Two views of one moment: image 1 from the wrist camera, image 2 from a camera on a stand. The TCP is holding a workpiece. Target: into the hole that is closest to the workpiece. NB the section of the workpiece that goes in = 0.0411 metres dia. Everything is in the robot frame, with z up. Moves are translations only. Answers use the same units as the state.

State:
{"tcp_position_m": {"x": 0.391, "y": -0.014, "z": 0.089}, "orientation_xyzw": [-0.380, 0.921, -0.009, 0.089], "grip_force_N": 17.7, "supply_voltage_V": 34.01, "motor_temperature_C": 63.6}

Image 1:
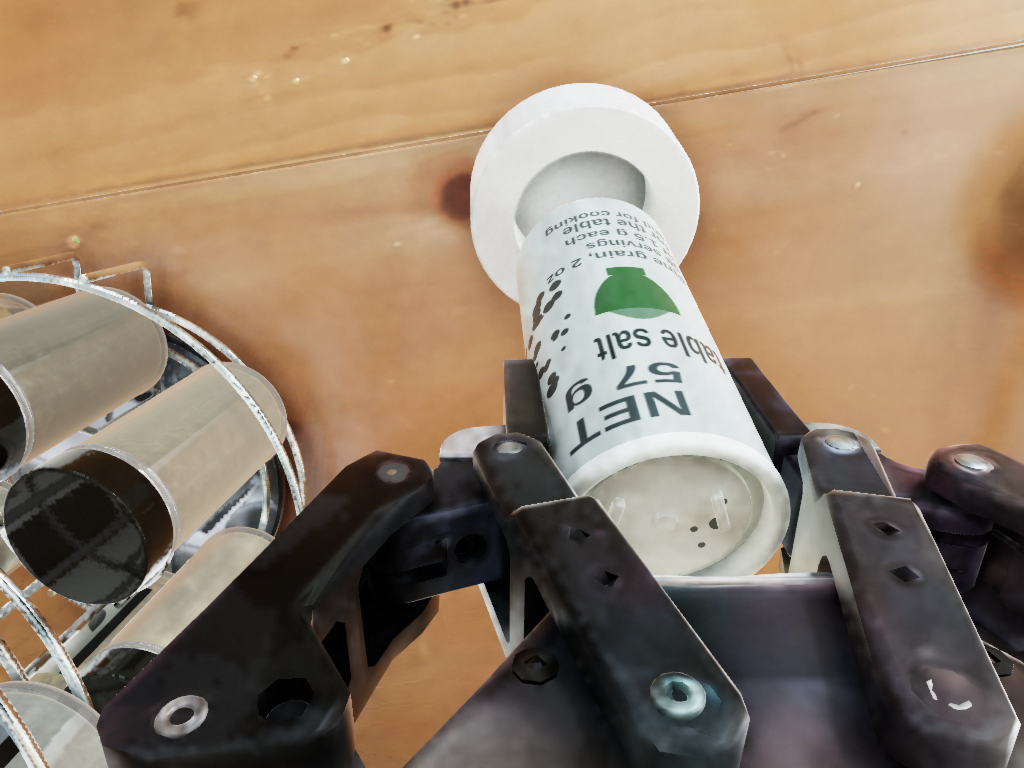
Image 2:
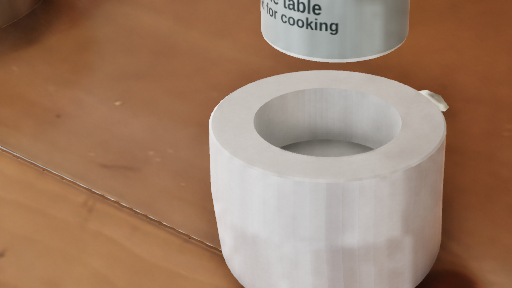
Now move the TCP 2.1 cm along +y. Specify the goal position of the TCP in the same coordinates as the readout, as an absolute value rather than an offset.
{"x": 0.391, "y": 0.007, "z": 0.089}
